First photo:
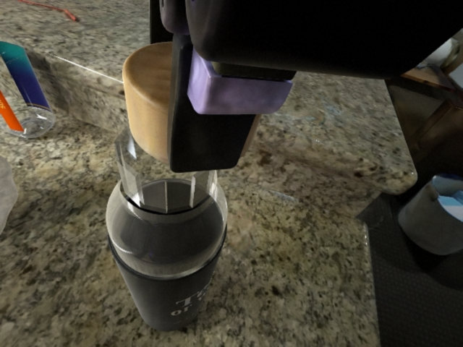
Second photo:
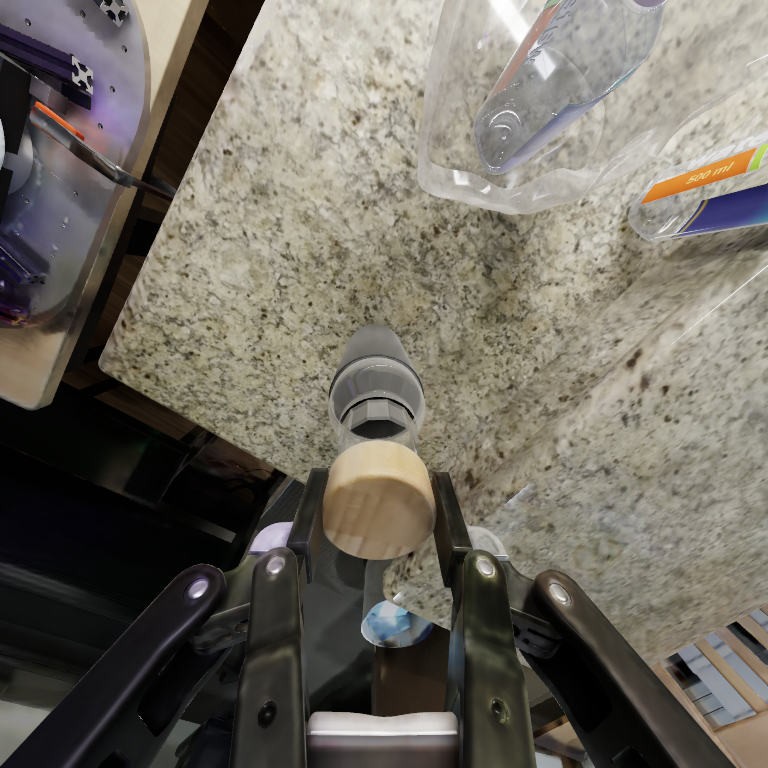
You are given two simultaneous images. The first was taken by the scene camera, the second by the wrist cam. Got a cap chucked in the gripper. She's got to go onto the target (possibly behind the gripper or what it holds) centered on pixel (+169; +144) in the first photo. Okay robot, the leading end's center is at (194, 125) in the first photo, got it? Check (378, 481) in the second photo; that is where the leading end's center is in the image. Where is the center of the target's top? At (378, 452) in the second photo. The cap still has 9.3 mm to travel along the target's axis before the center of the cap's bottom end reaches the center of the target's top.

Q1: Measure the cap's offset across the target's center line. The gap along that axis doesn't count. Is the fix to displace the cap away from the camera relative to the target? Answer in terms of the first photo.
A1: No
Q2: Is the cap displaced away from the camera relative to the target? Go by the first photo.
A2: Yes
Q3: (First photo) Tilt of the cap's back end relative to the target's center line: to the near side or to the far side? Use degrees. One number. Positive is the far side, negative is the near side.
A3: -1
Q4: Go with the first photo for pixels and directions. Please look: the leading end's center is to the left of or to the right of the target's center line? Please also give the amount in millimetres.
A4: 10.2 mm right
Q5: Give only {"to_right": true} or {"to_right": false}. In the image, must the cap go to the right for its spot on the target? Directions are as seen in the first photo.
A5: {"to_right": false}
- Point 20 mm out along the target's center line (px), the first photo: (168, 103)
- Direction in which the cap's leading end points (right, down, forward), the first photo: [-0.20, 0.64, 0.74]
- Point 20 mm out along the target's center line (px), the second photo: (380, 479)
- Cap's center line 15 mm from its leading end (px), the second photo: (378, 505)
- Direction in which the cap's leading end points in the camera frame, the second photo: [-0.02, -0.37, 0.93]
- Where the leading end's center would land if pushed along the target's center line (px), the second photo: (378, 469)
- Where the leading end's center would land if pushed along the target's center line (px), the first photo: (193, 142)
